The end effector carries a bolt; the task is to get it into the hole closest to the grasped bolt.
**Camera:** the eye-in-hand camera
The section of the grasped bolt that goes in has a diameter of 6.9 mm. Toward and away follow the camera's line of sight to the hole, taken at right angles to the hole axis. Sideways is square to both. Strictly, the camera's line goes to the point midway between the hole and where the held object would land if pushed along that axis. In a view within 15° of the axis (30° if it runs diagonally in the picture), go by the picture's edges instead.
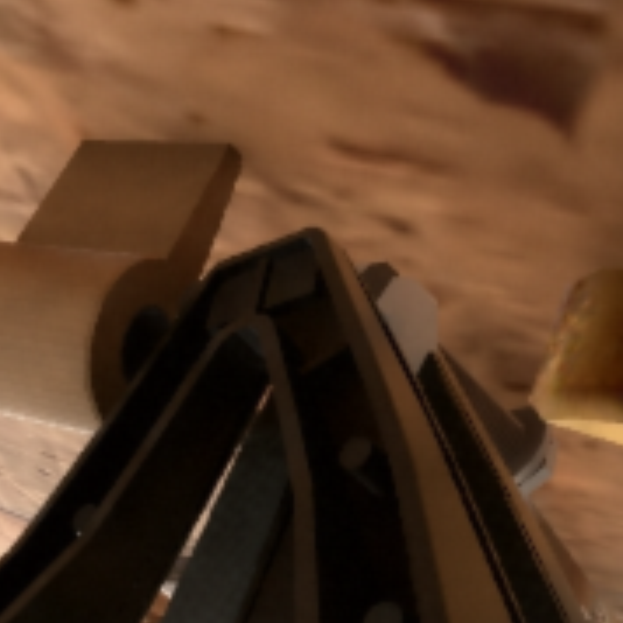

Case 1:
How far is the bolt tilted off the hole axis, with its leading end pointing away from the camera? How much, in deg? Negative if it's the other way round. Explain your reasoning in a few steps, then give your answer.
If it were straight, the bolt would be seen about 57° from end-on
It's seen about 52° from end-on
Its rear end leans 57 - 52 = 5° toward the camera, so its leading end points away from the camera
Final answer: 5
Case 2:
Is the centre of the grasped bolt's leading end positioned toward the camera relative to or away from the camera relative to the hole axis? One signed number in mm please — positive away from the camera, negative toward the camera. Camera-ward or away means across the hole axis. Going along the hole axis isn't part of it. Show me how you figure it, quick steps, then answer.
Leading end at (193, 311), hole at (148, 350)
Gap along the axis ≈ 0.3 mm
Pushed straight in, it lands at (190, 310)
Its miss has a component of 37.0 px away from the camera
Scale that way ≈ 5.44 px/mm
Offset = 37.0 / 5.44 = 6.8 mm
Final answer: 6.8
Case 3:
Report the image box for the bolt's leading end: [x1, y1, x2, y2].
[172, 279, 212, 342]
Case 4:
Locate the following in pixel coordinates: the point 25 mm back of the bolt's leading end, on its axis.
(405, 333)
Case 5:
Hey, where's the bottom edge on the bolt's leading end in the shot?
(188, 343)
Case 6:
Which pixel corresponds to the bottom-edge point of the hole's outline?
(142, 391)
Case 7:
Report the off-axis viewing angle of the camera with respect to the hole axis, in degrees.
55 deg
